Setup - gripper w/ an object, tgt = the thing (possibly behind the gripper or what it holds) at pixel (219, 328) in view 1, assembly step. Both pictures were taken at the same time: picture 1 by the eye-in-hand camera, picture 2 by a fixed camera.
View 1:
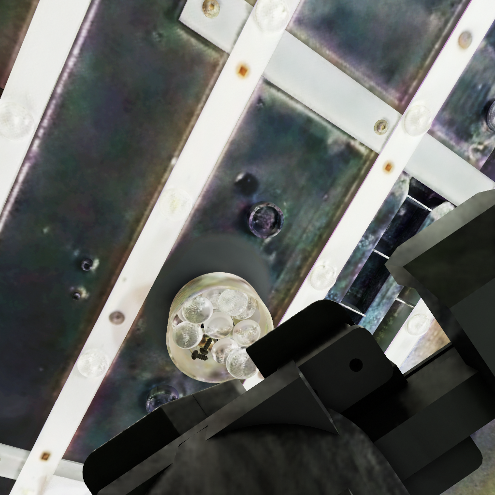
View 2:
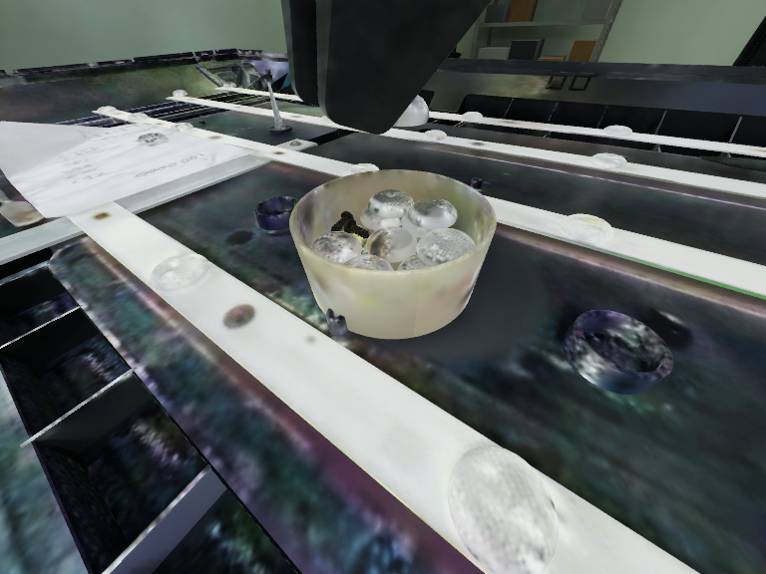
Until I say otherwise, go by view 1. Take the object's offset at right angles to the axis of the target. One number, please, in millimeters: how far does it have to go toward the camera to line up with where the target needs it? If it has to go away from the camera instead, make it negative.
+1.6 mm
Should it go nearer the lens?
Yes
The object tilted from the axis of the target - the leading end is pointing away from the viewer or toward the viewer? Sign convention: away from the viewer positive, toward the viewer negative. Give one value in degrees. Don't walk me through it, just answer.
6
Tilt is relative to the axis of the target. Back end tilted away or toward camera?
toward
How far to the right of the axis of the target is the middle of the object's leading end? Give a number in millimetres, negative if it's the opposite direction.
6.9
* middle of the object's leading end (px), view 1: (243, 361)
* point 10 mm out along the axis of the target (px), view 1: (221, 338)
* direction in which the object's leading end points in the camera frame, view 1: [-0.14, -0.20, 0.97]
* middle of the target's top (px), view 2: (391, 234)
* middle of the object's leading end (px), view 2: (388, 117)
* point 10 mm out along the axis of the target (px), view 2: (391, 203)
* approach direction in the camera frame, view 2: [0.02, 0.72, 0.70]
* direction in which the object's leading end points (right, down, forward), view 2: [-0.07, 0.74, 0.67]
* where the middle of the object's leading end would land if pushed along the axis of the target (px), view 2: (389, 249)
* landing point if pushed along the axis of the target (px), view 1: (232, 327)
